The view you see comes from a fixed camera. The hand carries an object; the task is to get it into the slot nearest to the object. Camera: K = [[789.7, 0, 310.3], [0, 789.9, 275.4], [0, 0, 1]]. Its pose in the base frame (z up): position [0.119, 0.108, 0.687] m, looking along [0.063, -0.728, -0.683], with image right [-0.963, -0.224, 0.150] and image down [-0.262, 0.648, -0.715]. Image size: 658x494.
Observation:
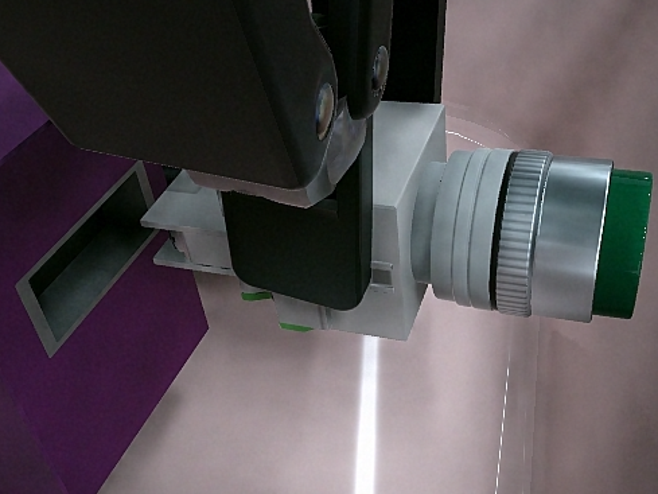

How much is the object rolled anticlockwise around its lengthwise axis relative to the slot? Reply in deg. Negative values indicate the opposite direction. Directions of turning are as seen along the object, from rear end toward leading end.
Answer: +1
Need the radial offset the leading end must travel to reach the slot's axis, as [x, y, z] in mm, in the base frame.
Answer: [1.1, 15.4, -4.2]
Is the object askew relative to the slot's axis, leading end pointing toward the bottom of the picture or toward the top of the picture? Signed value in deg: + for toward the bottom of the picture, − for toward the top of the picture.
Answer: 0
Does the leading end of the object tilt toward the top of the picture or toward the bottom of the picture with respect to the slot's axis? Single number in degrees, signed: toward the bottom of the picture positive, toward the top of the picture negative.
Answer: 0
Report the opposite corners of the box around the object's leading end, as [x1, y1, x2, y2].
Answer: [138, 132, 223, 264]
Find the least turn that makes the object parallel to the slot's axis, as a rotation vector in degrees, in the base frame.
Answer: [0, 0, -1]
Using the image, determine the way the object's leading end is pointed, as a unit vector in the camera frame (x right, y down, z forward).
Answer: [-0.93, -0.13, 0.35]
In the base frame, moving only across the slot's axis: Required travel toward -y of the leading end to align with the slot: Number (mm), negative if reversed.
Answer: -15.4
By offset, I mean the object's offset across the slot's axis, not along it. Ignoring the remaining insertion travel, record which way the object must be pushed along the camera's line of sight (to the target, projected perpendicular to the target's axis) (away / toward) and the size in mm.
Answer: Toward, 9.4 mm
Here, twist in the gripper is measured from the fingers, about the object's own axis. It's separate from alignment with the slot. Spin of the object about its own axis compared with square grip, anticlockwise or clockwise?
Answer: clockwise
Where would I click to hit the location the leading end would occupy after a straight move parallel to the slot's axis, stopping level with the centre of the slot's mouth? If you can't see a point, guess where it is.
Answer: (135, 189)
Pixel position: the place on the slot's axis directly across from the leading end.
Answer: (149, 260)
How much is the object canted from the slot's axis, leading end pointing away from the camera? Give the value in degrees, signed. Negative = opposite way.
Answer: -1
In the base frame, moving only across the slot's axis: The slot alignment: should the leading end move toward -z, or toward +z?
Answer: -z
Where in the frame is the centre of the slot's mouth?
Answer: (98, 252)
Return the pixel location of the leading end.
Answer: (185, 195)
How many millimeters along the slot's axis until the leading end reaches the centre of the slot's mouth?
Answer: 11.4 mm
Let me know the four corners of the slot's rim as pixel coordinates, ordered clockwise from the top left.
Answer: (135, 170), (154, 230), (57, 343), (27, 280)
